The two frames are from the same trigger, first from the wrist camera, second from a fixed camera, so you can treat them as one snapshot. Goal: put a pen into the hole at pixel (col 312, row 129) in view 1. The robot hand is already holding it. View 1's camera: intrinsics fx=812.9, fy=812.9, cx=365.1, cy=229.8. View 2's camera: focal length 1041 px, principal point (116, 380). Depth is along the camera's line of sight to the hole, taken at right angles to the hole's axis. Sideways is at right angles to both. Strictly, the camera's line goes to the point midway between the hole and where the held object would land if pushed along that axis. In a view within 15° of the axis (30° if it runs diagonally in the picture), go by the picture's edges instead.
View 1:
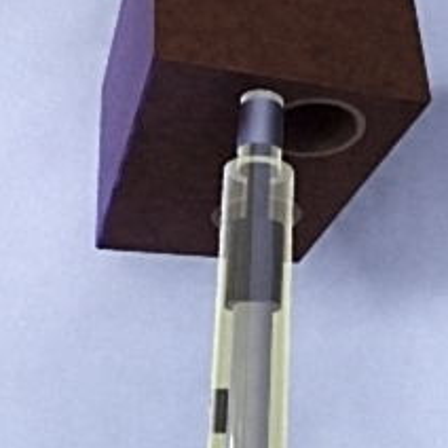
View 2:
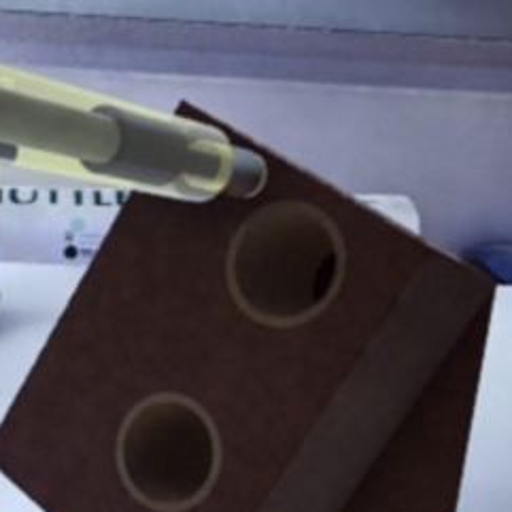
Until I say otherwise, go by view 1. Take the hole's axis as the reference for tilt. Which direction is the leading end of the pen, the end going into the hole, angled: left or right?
right

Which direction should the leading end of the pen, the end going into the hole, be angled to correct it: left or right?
left

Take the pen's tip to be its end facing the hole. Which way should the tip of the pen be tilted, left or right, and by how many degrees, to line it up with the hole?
Left, 6 degrees

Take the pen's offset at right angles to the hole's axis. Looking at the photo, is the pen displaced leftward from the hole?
Yes

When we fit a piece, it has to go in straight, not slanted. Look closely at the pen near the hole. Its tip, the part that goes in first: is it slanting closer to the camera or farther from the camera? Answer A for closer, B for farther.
A

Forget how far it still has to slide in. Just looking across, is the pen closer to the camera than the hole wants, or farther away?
closer

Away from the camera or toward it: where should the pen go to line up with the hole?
Away from it
